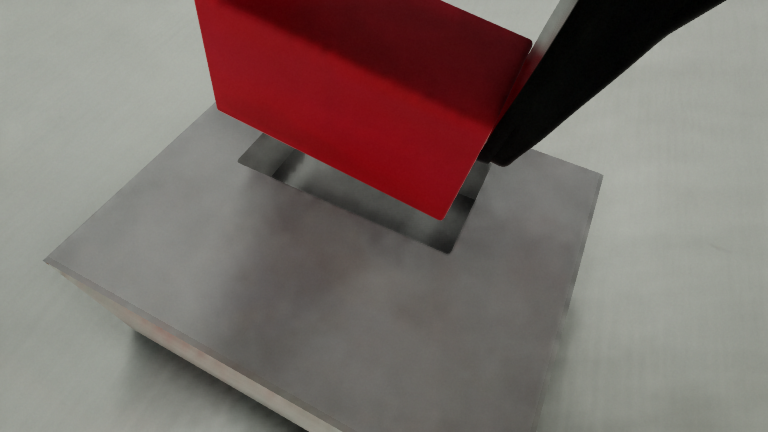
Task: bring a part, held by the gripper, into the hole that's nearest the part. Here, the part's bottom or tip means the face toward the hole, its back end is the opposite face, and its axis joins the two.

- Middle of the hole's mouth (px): (365, 162)
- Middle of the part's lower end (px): (354, 126)
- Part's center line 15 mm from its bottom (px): (364, 68)
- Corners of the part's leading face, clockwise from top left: (215, 110), (284, 47), (481, 140), (441, 223)
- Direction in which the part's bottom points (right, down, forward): [-0.17, 0.53, 0.83]
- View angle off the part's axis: 44°
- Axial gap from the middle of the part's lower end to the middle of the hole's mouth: 12.1 mm
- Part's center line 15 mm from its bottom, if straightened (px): (353, 65)
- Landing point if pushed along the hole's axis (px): (356, 164)

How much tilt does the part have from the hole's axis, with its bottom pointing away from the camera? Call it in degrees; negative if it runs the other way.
2

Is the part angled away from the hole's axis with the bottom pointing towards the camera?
No

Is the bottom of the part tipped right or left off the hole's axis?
Left

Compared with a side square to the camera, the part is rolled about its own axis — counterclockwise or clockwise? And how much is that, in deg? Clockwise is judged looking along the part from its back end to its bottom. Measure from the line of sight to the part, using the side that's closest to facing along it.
21° clockwise

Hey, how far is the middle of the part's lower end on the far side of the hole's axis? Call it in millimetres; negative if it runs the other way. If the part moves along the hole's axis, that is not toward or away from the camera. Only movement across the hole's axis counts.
-0.7

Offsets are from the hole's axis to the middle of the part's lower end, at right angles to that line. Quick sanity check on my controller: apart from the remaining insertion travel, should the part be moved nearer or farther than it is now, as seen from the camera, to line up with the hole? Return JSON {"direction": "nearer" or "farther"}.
{"direction": "farther"}

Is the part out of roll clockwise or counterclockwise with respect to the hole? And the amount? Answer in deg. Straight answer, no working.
1° counterclockwise

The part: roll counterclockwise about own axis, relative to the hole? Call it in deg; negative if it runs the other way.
1
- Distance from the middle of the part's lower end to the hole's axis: 2.4 mm
